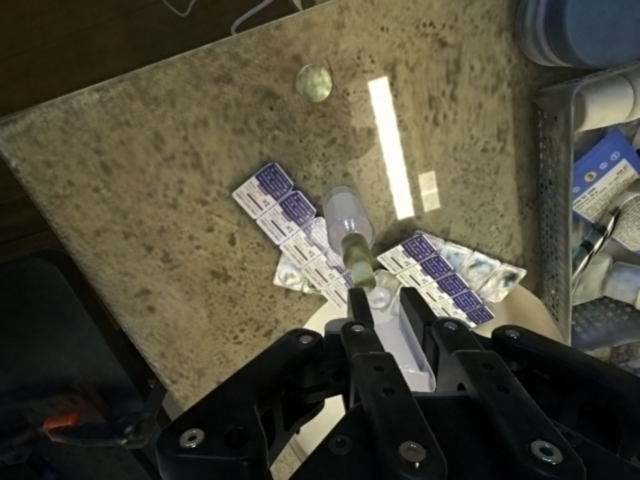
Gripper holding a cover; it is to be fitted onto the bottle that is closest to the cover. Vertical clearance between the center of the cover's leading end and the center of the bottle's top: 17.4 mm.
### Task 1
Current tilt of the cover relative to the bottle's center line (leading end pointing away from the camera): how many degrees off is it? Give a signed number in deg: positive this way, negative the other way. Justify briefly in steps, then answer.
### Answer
Leading end at (378, 305)
30 mm back along its center line: (392, 344)
If it were straight, that would be at (391, 349)
The difference has a component of 4.5 px closer to the camera
At about 1.83 px/mm, that's 4.5 / 1.83 = 2.5 mm
Its back end leans asin(2.5 / 30) = 5° that way, so its leading end points farther from the camera
So: +5
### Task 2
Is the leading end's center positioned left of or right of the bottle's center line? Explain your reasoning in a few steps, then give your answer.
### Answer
Leading end at (378, 305), bottle at (365, 285)
Gap along the axis ≈ 17.4 mm
Pushed straight on, it lands at (372, 286)
Its miss has a component of 6.0 px right
Scale that way ≈ 1.87 px/mm
Offset = 6.0 / 1.87 = 3.2 mm
So: right
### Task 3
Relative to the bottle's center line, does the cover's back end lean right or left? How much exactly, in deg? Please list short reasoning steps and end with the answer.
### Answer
Leading end at (378, 305)
30 mm back along its center line: (392, 344)
If it were straight, that would be at (391, 349)
The difference has a component of 2.1 px right
At about 2.44 px/mm, that's 2.1 / 2.44 = 0.9 mm
Its back end leans asin(0.9 / 30) = 2° that way, so its leading end points left
So: right, 2°
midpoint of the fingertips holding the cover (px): (380, 306)
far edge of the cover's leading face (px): (383, 323)
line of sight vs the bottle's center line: 34°
